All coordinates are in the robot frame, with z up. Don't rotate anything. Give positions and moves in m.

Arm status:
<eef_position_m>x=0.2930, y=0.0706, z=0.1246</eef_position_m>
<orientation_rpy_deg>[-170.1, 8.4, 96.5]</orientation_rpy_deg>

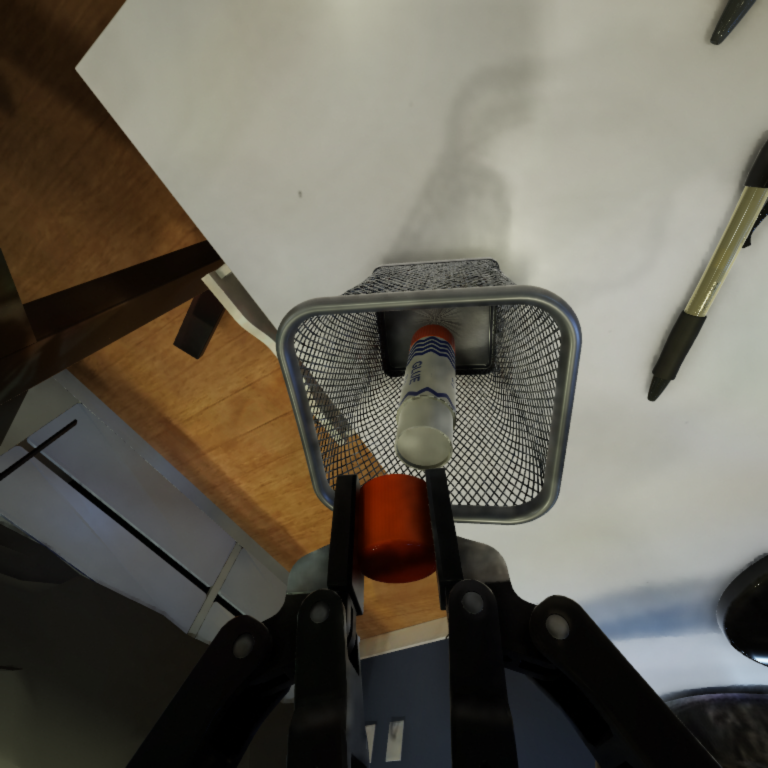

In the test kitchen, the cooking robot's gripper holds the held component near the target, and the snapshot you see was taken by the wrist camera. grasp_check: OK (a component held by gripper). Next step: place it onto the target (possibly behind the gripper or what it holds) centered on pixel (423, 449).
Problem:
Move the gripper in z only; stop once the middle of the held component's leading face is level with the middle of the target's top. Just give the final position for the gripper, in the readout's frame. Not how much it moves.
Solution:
x=0.2930, y=0.0706, z=0.1001
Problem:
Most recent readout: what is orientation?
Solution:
[-170.1, 8.4, 96.5]
